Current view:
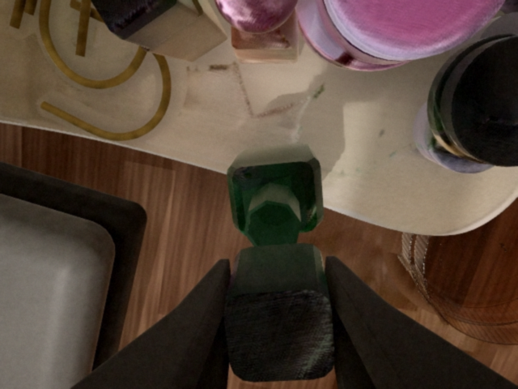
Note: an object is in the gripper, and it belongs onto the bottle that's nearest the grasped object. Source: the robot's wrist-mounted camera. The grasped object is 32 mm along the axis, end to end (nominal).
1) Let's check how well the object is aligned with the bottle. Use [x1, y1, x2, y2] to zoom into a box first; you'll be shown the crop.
[130, 129, 390, 389]
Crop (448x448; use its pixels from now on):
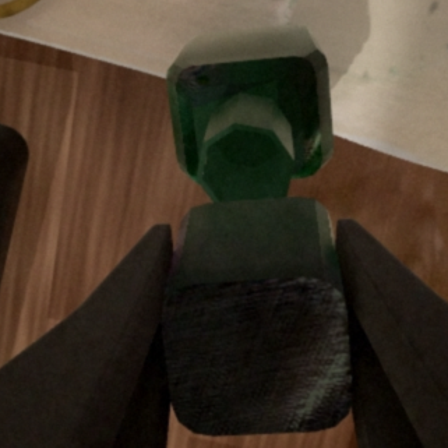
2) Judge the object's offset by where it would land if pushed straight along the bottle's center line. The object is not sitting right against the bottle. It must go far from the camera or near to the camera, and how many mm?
Near to the camera, by 9.7 mm.
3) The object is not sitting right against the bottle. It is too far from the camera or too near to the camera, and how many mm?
Too far from the camera, by 9.7 mm.
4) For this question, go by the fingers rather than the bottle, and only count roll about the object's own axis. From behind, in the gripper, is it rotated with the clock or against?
against
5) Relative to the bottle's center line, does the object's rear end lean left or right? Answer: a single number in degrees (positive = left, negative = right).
0
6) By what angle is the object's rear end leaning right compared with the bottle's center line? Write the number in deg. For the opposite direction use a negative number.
0
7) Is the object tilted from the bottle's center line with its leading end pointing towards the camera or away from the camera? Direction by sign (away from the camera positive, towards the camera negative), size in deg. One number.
4
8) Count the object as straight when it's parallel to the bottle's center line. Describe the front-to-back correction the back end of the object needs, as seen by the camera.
Leaning away from the camera
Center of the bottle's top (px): [244, 170]
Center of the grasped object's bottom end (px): [258, 268]
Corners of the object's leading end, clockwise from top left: [176, 205], [329, 193], [339, 329], [191, 337]
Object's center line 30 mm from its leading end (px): [257, 351]
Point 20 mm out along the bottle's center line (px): [241, 204]
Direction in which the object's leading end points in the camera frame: [0.06, -0.20, 0.98]
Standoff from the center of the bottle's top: 28.7 mm
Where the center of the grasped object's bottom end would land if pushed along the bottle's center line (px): [260, 208]
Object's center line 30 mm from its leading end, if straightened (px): [255, 363]
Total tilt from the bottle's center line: 4 deg
